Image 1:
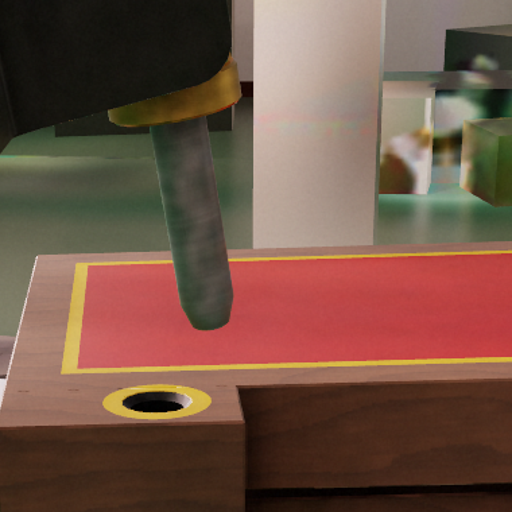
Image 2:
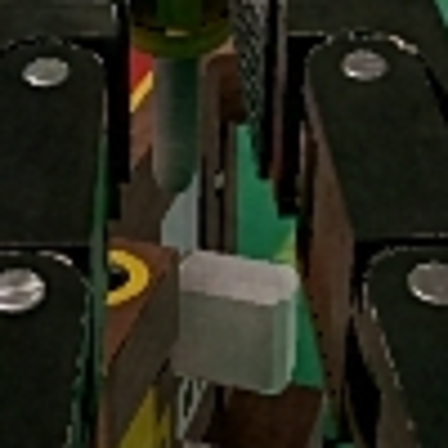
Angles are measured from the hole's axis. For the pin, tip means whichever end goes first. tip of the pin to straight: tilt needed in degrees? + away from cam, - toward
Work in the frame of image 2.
-9°
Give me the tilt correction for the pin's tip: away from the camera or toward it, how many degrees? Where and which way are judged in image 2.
Toward the camera, 9°
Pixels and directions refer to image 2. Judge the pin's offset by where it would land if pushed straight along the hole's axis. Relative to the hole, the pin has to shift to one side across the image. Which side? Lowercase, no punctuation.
left
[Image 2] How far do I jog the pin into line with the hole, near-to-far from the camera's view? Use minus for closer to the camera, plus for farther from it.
-3.0 mm
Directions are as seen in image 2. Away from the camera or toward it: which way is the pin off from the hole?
away
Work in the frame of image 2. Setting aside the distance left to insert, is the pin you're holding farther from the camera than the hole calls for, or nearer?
Farther
